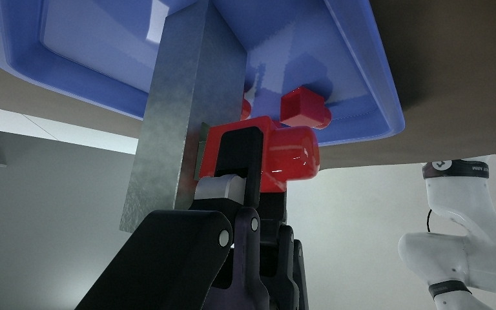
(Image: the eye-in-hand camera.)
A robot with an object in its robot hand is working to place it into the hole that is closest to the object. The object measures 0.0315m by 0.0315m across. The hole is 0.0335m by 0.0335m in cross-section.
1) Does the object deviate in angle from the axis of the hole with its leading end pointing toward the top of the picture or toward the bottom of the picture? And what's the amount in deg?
down, 4 deg
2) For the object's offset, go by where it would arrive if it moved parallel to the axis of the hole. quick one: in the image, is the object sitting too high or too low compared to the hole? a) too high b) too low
b
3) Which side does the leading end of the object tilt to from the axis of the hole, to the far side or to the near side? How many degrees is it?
far side, 1 deg
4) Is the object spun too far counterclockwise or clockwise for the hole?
Clockwise
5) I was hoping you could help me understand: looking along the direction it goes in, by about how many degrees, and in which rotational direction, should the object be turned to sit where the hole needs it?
10° counterclockwise
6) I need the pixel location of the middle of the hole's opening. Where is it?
[215, 156]
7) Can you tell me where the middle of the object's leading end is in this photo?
[220, 161]
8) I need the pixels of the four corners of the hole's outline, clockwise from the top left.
[201, 121], [232, 139], [227, 186], [192, 179]
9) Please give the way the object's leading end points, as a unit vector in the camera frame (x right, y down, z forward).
[-0.87, 0.10, 0.48]
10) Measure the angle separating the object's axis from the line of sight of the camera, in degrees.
53 deg
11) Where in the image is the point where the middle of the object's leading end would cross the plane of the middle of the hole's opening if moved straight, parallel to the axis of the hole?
[215, 161]
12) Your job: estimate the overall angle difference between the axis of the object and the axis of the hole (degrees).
4 deg
